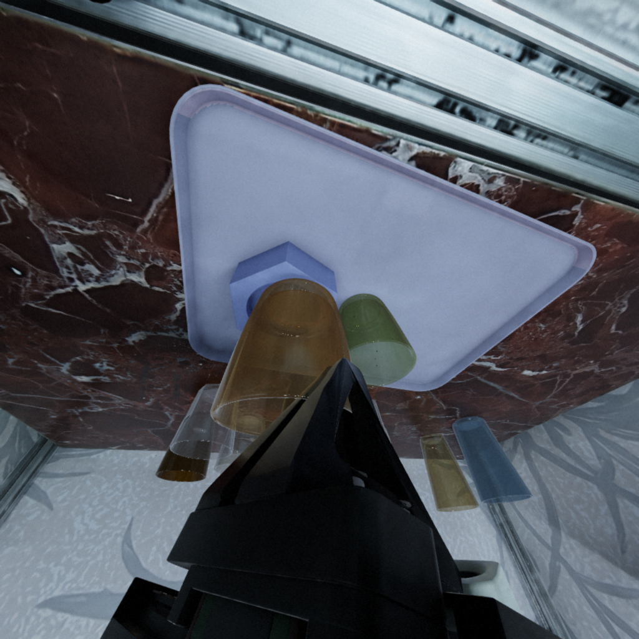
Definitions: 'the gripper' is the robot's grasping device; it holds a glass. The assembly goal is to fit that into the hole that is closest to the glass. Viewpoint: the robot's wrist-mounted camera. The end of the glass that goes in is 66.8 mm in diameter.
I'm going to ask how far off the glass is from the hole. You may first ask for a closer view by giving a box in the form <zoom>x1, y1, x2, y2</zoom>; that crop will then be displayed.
<zoom>140, 160, 460, 480</zoom>
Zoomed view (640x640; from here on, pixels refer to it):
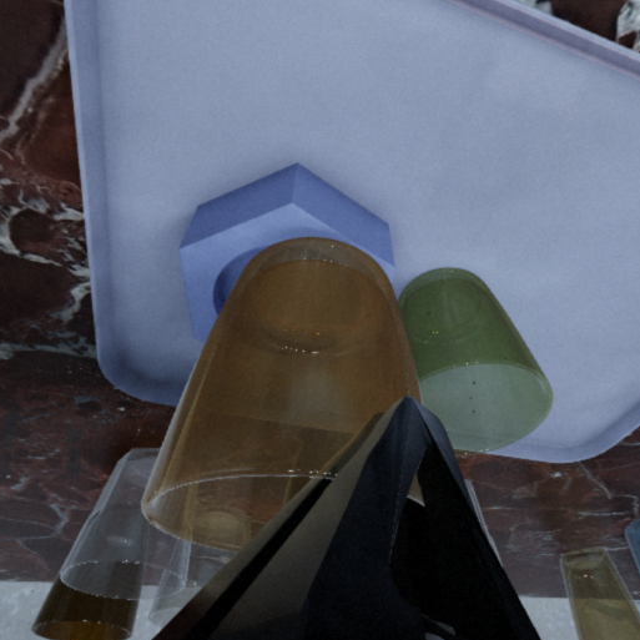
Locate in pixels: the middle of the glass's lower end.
(317, 290)
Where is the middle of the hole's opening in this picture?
(288, 306)
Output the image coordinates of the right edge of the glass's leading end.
(387, 298)
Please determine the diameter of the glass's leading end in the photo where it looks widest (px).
144
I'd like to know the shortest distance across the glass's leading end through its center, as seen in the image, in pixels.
99
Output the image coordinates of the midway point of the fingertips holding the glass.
(406, 422)
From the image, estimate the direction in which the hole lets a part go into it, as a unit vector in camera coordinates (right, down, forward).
[-0.04, -0.68, 0.73]
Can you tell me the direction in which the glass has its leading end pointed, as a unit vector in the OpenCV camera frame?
[0.01, -0.77, 0.64]
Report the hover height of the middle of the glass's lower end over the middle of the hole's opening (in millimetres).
15.0
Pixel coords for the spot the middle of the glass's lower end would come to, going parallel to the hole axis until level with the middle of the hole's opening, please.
(318, 268)
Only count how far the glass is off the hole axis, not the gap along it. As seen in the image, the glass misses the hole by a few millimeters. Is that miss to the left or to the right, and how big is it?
To the right, 12.0 mm
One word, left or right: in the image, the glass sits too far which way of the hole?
right
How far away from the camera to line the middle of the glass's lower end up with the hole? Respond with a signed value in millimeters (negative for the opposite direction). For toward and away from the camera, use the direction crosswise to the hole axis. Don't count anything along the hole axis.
23.7
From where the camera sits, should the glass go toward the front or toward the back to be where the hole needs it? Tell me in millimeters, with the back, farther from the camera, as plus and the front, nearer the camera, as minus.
+23.7 mm
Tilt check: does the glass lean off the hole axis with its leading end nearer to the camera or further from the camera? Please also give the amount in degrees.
7 degrees nearer
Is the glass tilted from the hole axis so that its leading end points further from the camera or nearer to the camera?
Nearer
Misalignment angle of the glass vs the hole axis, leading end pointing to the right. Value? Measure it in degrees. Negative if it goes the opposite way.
1
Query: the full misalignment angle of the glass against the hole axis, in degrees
8
